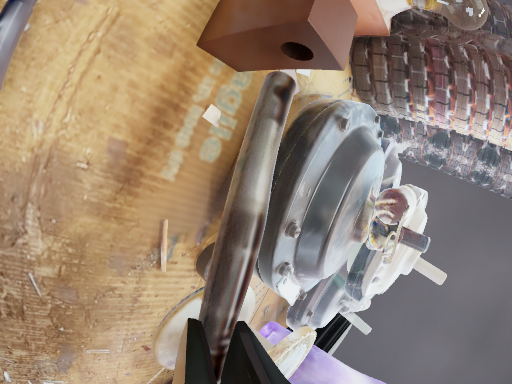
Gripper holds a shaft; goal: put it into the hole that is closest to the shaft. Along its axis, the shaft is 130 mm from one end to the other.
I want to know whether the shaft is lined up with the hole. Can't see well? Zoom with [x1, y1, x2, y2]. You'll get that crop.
[180, 10, 390, 220]
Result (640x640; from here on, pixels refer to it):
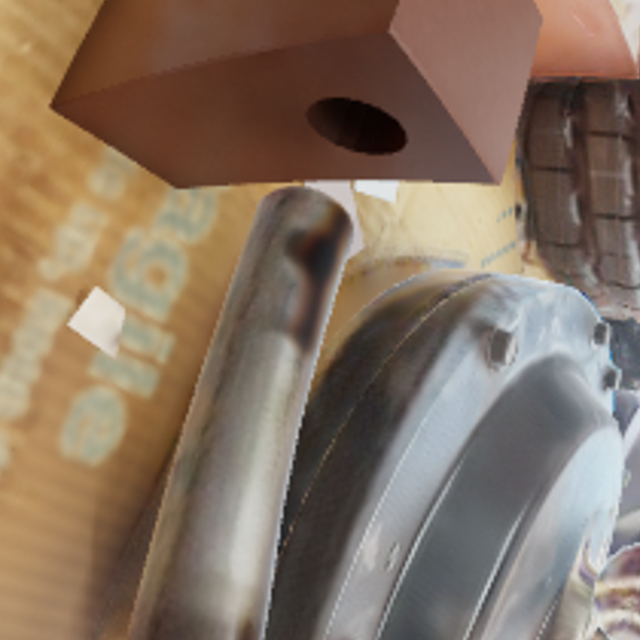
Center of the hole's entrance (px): [356, 127]
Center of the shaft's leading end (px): [307, 208]
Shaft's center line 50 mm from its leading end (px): [220, 550]
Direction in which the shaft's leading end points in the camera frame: [0.24, -0.96, 0.18]
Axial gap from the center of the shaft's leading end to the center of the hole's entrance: 15.8 mm
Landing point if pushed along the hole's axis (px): [340, 119]
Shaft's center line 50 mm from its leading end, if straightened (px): [189, 545]

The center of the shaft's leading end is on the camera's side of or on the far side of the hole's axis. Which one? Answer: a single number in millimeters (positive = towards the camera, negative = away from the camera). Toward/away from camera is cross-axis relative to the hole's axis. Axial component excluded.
0.5

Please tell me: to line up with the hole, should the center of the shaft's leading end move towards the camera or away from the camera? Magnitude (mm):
Away, 0.5 mm

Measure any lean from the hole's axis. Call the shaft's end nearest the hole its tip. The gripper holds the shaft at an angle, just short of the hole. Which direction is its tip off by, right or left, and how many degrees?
Left, 4 degrees

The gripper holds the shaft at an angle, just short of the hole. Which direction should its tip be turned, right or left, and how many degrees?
Right, 4 degrees

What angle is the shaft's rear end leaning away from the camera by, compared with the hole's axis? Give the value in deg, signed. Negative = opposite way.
-16
